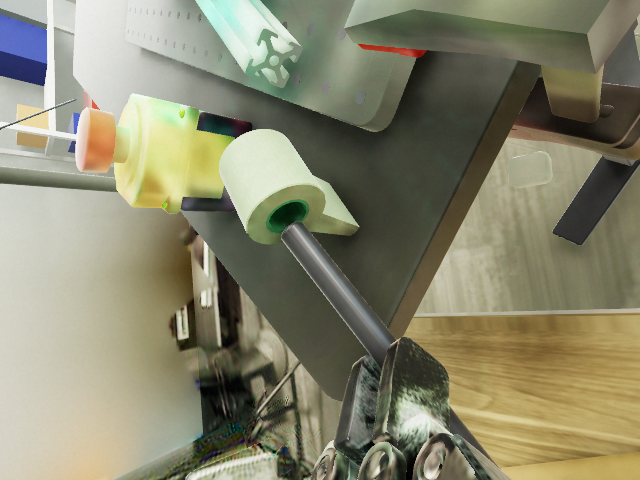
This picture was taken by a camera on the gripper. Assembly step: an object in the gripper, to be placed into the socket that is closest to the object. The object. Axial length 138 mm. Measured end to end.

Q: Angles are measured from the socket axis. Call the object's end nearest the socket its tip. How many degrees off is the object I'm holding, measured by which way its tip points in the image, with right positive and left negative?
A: -8°

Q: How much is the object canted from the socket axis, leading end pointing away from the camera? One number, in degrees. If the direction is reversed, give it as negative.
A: -13

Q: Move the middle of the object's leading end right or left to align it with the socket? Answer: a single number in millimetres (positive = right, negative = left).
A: 1.6

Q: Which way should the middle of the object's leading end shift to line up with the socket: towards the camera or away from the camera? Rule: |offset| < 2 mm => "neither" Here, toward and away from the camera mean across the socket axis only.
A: towards
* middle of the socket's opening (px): x=288, y=216
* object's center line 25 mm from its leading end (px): x=327, y=275
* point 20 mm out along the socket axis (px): x=309, y=254
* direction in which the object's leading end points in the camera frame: [-0.61, -0.75, 0.25]
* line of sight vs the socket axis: 55°
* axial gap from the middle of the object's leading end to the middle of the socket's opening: 2.6 mm
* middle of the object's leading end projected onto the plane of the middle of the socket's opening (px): x=287, y=223
